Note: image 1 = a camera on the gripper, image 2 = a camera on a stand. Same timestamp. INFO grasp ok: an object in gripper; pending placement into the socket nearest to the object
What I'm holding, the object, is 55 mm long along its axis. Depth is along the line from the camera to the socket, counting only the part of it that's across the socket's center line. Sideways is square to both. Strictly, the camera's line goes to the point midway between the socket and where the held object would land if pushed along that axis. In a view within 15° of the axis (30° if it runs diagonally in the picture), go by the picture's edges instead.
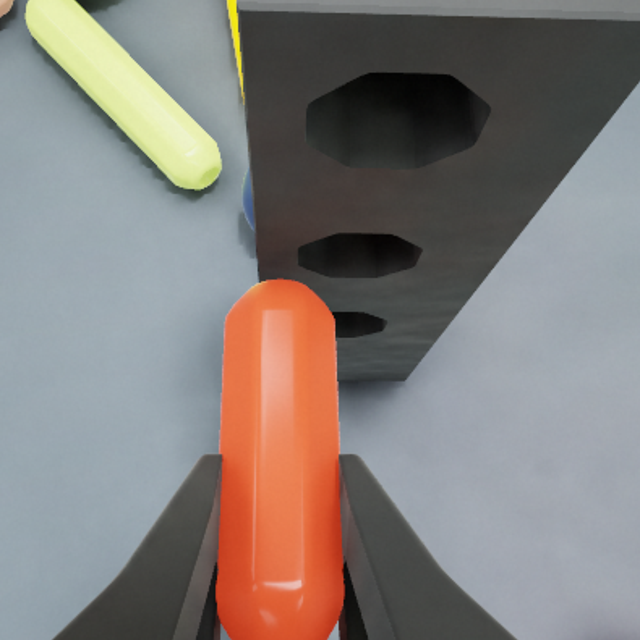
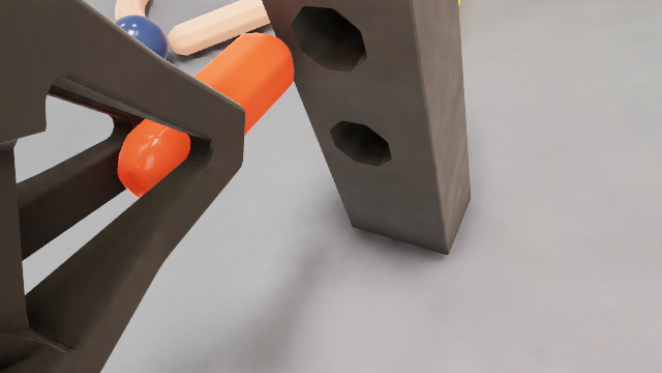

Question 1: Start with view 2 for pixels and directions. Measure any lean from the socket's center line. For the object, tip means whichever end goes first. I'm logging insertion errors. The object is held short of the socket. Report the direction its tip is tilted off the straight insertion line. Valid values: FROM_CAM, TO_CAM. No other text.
FROM_CAM
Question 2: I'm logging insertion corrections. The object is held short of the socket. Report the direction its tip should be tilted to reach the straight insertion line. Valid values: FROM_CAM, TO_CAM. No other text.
TO_CAM
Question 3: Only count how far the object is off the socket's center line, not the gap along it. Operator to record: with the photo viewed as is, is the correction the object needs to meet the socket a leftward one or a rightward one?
Rightward
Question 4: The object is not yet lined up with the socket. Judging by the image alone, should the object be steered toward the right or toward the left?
Toward the right
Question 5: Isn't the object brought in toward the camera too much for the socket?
No
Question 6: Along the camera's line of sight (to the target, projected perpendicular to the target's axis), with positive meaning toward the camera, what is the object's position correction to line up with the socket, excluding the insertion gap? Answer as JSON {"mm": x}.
{"mm": 9.2}
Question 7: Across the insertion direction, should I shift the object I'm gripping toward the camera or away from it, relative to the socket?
I should shift it toward the camera.
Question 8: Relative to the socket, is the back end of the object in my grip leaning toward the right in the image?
No
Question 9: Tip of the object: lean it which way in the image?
Left
